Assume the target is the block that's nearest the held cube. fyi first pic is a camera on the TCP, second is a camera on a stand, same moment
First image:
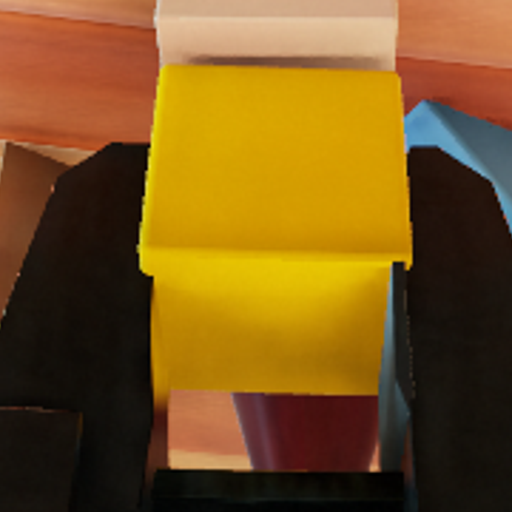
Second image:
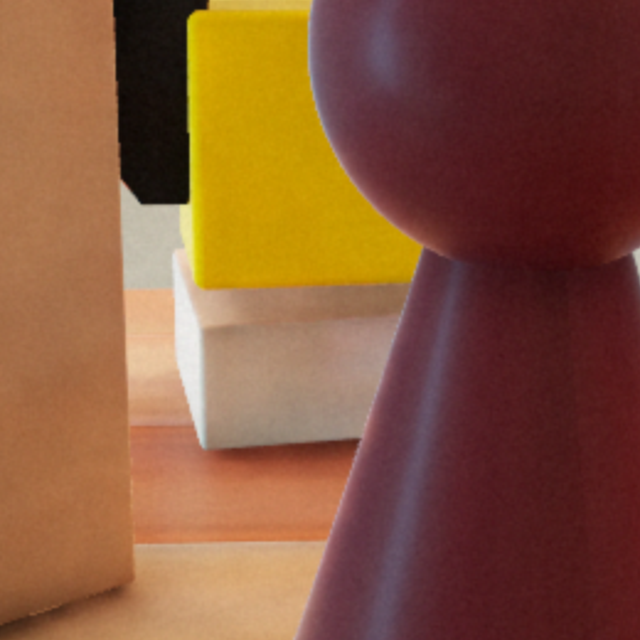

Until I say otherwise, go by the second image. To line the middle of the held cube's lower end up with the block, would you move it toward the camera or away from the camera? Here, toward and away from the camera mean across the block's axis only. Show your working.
The second image: leading end at (317, 260), block at (311, 278)
The first image: leading end at (277, 142), block at (278, 96)
Let g be the gap along the axis, d the offset away from the second image's camera, and s the offset to the right in the second image
s ≈ 0.7 mm
In the second image it looks 1.9 mm out along the axis: 0.95 g + 0.3 d = 1.9
In the first image it looks 5.9 mm out along the axis: 0.79 g - 0.61 d + 0.07 s = 5.9
Solving: g = 3.6 mm, d = -5.0 mm
=> away
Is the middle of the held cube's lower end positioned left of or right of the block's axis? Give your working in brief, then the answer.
Leading end at (317, 260), block at (311, 278)
Gap along the axis ≈ 3.6 mm
Pushed straight on, it lands at (317, 291)
Its miss has a component of 6.3 px right
Scale that way ≈ 9.02 px/mm
Offset = 6.3 / 9.02 = 0.7 mm
=> right
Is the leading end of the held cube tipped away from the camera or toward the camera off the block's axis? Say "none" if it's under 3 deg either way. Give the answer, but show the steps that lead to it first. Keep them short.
Leading end at (317, 260)
10 mm back along its center line: (316, 170)
If it were straight, that would be at (316, 172)
The difference has a component of 2.3 px away from the camera
At about 2.34 px/mm, that's 2.3 / 2.34 = 1.0 mm
Its back end leans asin(1.0 / 10) = 6° that way, so its leading end points toward the camera
=> toward
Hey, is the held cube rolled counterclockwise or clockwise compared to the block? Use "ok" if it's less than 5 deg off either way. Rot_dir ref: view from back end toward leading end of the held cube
ok
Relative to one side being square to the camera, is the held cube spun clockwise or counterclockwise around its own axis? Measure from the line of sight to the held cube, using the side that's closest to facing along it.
counterclockwise
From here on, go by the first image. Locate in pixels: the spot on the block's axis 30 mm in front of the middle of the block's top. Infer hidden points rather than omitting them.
(270, 310)
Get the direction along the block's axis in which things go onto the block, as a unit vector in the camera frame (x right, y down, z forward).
[0.01, -0.73, 0.69]
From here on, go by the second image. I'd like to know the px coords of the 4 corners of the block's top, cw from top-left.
(171, 248), (409, 236), (464, 310), (196, 326)
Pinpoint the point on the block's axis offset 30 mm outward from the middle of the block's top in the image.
(309, 13)
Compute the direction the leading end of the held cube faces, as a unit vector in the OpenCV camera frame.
[-0.01, 0.98, 0.22]
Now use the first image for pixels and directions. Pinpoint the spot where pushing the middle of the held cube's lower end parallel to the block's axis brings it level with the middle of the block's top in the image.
(278, 119)
